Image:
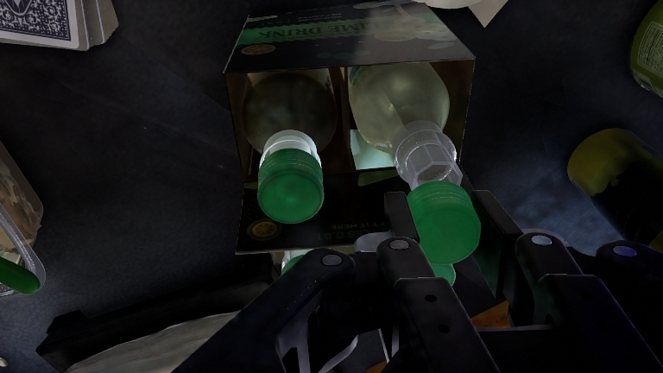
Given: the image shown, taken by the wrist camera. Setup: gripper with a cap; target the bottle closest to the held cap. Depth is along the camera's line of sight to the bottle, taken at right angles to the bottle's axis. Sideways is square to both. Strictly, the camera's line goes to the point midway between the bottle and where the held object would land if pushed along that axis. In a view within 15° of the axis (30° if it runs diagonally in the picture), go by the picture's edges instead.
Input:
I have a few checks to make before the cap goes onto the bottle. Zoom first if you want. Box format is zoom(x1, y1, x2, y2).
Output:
zoom(340, 150, 470, 280)
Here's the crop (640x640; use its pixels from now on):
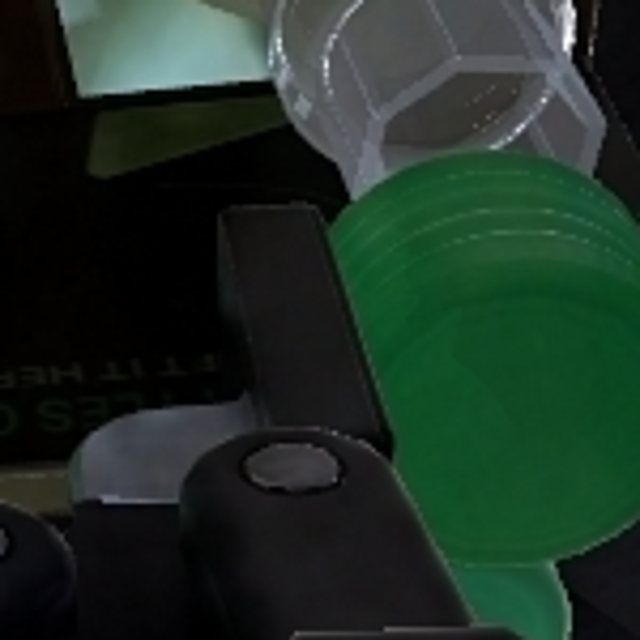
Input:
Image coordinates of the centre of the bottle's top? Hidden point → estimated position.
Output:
(478, 161)
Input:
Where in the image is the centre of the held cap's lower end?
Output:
(470, 290)
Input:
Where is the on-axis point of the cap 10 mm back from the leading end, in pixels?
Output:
(495, 364)
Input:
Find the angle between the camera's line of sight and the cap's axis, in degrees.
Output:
33
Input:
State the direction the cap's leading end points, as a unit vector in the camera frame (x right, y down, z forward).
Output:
[0.02, -0.48, 0.88]
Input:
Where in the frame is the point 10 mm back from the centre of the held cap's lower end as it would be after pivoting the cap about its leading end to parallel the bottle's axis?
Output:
(508, 375)
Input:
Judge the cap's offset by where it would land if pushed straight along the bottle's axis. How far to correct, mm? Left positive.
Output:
-5 mm
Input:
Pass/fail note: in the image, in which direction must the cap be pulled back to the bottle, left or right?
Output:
Right
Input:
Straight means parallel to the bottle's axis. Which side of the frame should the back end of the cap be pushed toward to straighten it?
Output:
Right
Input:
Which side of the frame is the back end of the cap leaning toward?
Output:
Left
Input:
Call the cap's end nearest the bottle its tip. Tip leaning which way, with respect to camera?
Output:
Away from the camera.
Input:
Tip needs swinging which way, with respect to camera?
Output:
Toward the camera.
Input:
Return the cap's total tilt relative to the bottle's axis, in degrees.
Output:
8
